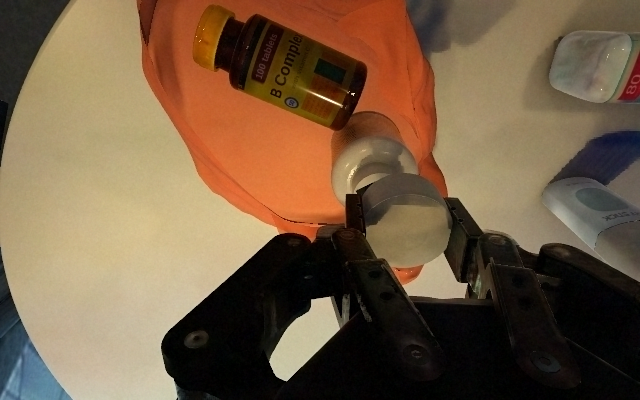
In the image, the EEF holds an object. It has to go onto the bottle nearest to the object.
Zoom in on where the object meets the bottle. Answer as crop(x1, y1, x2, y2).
crop(280, 90, 490, 300)
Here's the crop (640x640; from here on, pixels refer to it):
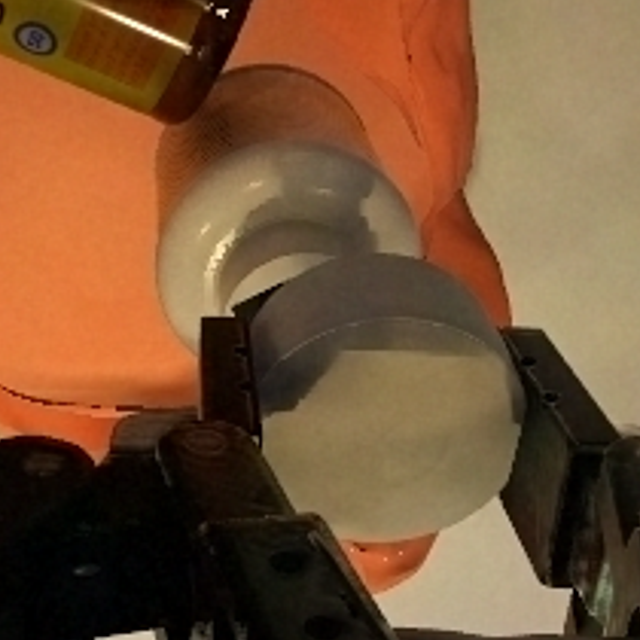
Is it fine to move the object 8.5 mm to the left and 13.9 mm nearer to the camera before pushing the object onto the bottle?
No. That move goes the wrong way. Tilt the object's back end 4° to the right and 4° nearer to the camera, pivoting on its leading end. Move the object 8.5 mm to the left and 13.9 mm further from the camera. Then guide it straight on.
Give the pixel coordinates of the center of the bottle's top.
(302, 326)
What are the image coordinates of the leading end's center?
(366, 362)
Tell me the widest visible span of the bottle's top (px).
162 px
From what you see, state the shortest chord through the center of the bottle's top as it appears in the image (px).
139 px
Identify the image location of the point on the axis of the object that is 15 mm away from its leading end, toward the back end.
(379, 422)
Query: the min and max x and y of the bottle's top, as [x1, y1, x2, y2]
[222, 253, 383, 395]
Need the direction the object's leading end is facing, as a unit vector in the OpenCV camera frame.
[0.06, -0.54, 0.84]
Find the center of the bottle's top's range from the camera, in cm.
21.6 cm
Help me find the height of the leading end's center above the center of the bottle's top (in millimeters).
42.2 mm
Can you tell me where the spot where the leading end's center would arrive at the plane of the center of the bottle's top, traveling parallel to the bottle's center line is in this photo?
(326, 251)
